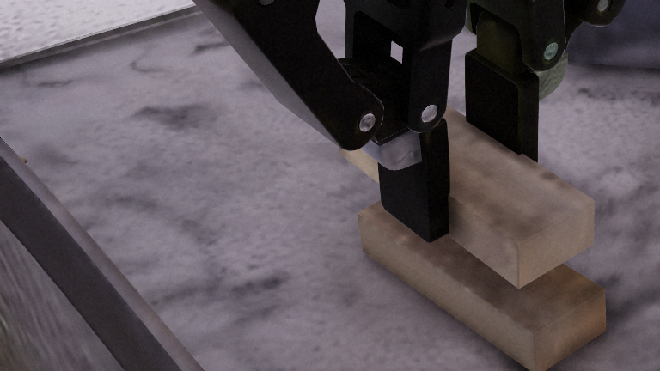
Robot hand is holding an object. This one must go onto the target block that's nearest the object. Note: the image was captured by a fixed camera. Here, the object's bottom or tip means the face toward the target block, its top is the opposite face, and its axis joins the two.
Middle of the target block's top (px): (473, 248)
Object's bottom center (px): (459, 197)
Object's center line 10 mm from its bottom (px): (457, 167)
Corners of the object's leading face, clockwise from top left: (338, 154), (409, 118), (594, 245), (518, 290)
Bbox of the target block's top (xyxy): [354, 174, 607, 335]
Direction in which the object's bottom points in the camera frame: [0.10, 0.79, 0.61]
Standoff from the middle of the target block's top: 1.96 cm
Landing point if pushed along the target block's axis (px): (465, 254)
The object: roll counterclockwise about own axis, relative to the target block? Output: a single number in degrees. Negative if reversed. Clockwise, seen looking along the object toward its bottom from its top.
-1
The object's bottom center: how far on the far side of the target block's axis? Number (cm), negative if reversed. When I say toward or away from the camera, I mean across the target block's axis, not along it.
-0.26
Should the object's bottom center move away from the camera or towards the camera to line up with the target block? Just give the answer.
Away
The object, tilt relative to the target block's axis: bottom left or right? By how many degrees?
Left, 2 degrees
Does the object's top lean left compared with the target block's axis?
No
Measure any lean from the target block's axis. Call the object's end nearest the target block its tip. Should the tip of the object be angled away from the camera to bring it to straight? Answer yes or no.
no
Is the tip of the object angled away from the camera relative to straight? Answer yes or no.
yes
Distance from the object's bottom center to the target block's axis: 0.36 cm
